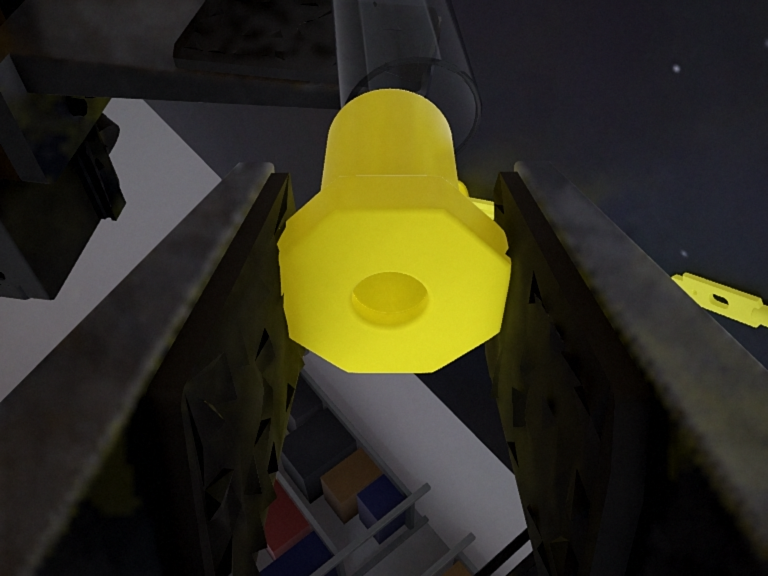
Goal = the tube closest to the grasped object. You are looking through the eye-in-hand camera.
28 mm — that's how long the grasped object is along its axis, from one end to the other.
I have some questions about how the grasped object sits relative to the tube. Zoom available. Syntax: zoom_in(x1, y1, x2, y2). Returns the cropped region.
zoom_in(140, 10, 530, 400)
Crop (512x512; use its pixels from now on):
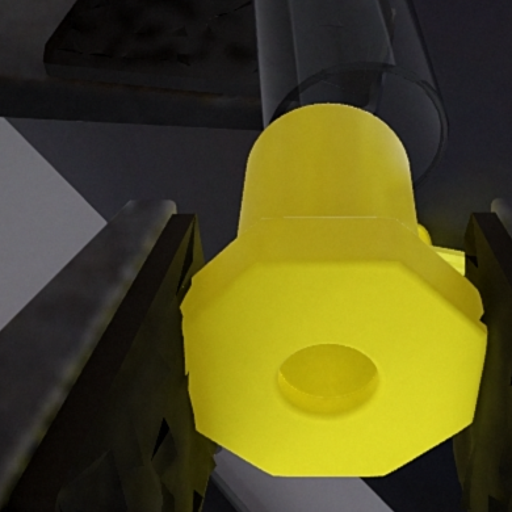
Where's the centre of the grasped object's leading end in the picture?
x=327, y=176
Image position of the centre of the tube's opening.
x=358, y=145
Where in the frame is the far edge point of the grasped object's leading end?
x=339, y=241
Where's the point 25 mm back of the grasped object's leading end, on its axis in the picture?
x=328, y=351
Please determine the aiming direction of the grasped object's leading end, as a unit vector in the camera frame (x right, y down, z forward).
[0.01, -0.70, 0.71]
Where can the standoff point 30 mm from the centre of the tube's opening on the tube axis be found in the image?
x=404, y=380
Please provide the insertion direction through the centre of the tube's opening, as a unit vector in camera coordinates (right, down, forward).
[-0.10, -0.78, 0.61]
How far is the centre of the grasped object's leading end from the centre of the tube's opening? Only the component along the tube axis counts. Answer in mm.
4.3 mm
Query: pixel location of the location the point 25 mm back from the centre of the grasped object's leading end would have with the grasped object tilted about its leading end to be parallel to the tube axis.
x=360, y=377
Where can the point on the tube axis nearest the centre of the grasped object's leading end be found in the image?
x=363, y=173
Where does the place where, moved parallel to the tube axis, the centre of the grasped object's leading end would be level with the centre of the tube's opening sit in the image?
x=323, y=148
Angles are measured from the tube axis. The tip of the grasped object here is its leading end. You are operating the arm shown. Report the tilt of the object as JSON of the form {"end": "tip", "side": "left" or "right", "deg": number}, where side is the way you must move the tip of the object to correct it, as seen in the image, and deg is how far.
{"end": "tip", "side": "left", "deg": 5}
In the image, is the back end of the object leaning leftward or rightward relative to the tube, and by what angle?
Leftward, 5°
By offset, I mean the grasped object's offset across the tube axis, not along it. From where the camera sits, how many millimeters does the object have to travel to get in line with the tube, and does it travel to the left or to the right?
3.5 mm, to the right
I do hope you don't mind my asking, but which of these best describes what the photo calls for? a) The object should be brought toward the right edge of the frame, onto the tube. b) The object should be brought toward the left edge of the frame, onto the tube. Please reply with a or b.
a
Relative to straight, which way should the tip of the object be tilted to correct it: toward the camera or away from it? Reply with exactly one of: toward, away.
toward
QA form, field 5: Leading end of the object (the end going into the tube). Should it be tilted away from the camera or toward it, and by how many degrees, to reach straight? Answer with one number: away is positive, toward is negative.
-8°
